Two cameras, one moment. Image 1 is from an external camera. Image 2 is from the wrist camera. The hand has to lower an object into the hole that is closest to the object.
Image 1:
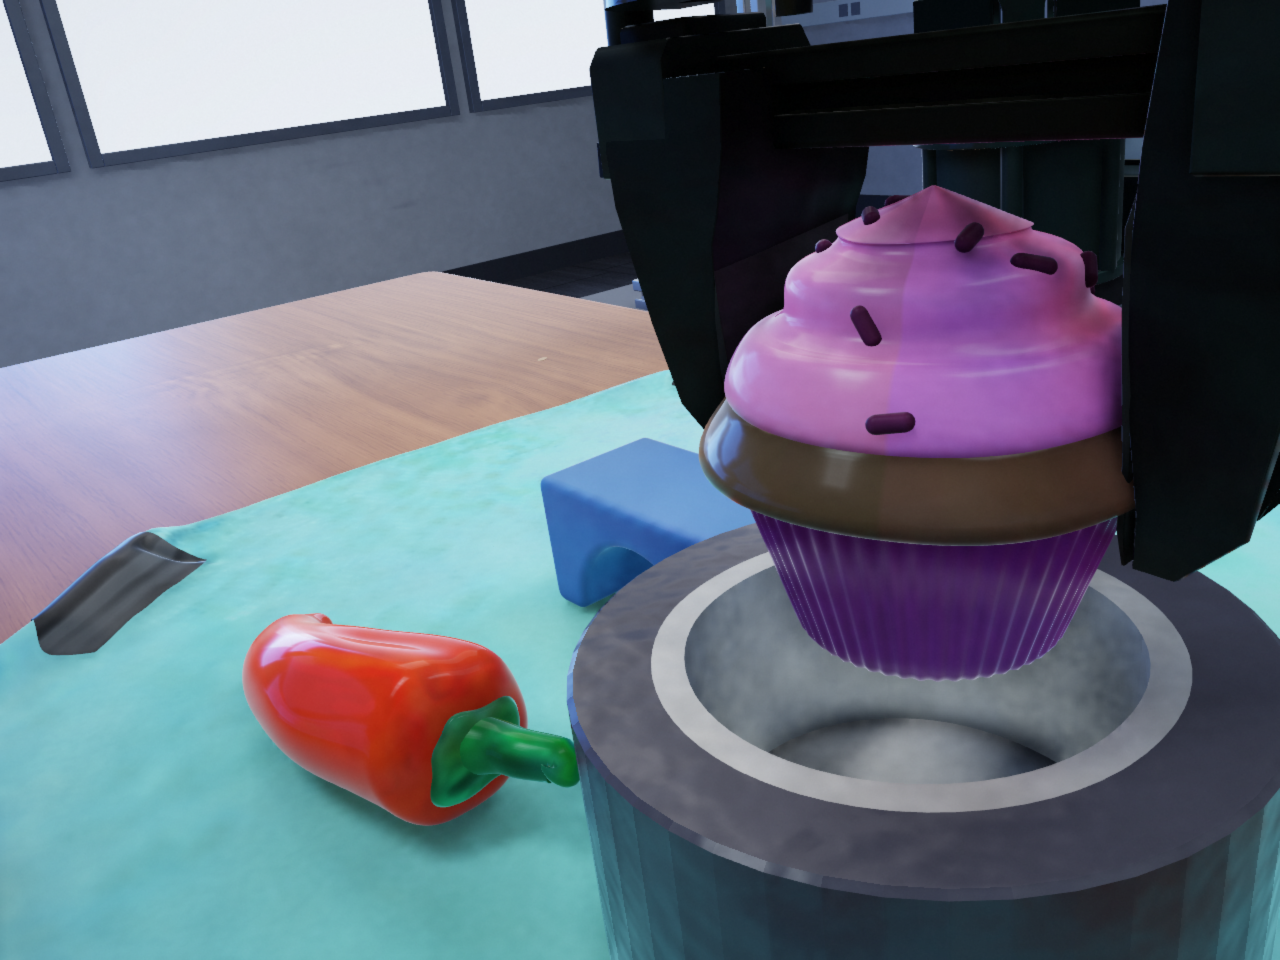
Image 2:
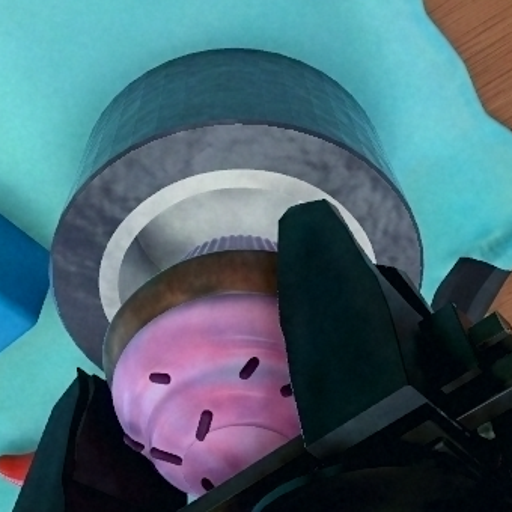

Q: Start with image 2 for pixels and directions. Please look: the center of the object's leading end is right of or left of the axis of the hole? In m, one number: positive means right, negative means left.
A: 0.000
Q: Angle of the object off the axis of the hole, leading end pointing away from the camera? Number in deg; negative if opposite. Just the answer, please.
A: 1
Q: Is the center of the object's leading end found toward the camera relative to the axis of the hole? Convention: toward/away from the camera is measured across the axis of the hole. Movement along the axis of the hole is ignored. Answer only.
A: Yes
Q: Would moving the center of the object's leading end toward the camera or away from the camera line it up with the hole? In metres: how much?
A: Away, 0.003 m
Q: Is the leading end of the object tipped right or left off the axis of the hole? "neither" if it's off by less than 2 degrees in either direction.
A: neither
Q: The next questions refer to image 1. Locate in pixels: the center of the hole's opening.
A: [904, 640]
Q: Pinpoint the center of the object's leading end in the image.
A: [927, 618]
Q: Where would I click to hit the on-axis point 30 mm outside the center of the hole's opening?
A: [899, 407]
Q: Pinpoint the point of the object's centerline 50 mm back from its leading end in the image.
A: [931, 191]
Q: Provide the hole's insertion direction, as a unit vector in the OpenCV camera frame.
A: [0.12, 0.92, 0.37]
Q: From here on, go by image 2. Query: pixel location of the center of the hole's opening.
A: [238, 291]
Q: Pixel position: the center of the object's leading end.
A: [240, 290]
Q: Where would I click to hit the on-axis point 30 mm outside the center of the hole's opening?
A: [243, 393]
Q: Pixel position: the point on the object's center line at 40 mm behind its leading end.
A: [242, 437]
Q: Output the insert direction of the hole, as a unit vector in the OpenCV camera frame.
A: [-0.05, -0.58, 0.82]
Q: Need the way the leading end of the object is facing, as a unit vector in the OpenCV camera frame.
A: [-0.03, -0.56, 0.83]
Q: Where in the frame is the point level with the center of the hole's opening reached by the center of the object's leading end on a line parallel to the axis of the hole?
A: [239, 281]
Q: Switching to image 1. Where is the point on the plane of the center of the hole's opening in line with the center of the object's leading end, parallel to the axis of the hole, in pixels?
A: [928, 638]
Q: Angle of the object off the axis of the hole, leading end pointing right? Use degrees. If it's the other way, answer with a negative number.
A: -1
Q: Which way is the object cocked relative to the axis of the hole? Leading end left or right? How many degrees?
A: Left, 1 degree
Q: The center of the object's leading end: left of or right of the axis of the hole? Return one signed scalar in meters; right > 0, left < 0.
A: 0.003
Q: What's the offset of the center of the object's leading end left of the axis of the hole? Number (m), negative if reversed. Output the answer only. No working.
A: -0.003
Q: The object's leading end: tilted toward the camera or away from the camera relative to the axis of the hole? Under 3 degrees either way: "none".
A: none
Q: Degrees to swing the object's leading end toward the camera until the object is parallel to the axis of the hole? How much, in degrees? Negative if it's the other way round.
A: -1
